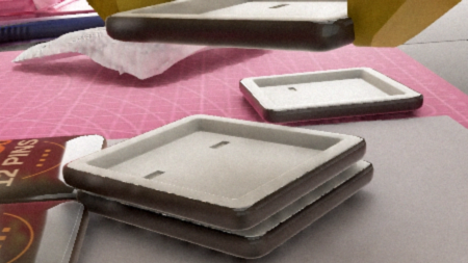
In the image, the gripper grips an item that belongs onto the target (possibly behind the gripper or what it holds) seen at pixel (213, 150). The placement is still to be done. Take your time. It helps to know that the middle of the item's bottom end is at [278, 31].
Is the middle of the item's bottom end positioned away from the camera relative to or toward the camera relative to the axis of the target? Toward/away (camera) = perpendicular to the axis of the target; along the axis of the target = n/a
Toward
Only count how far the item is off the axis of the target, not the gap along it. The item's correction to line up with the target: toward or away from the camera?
Away
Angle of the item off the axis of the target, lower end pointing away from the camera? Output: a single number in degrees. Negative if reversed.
0
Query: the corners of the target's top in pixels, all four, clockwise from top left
[52, 165], [195, 110], [374, 135], [242, 213]
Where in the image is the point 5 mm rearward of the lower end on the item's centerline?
[278, 5]
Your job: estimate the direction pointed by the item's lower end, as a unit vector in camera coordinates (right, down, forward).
[0.09, 0.93, 0.35]
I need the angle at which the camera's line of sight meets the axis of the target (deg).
72
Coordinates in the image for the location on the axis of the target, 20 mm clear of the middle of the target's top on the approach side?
[209, 61]
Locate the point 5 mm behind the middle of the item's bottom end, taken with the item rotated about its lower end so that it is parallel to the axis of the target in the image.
[278, 5]
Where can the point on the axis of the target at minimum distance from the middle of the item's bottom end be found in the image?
[207, 32]
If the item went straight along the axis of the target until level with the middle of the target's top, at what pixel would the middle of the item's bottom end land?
[280, 155]
